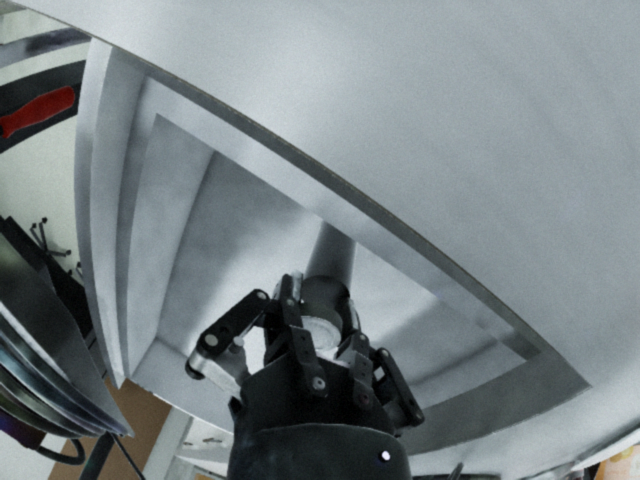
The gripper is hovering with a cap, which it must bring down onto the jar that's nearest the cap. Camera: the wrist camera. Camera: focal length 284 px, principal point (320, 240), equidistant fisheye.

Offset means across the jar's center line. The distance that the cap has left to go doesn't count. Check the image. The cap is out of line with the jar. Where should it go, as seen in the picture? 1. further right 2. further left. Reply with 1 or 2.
1
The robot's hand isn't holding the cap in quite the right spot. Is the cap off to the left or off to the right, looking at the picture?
It's off to the left.
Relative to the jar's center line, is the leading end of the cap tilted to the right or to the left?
Left
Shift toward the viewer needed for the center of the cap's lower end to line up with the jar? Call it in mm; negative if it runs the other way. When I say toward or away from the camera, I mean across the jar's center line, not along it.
-3.6
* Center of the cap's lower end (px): (313, 321)
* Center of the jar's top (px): (324, 294)
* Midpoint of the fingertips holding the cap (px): (317, 291)
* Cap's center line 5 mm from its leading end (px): (312, 327)
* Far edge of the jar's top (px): (319, 310)
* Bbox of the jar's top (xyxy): [298, 275, 349, 311]
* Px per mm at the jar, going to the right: 1.3
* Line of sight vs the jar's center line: 48°
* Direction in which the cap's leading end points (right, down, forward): [0.12, -0.58, 0.80]
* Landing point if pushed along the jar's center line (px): (320, 290)
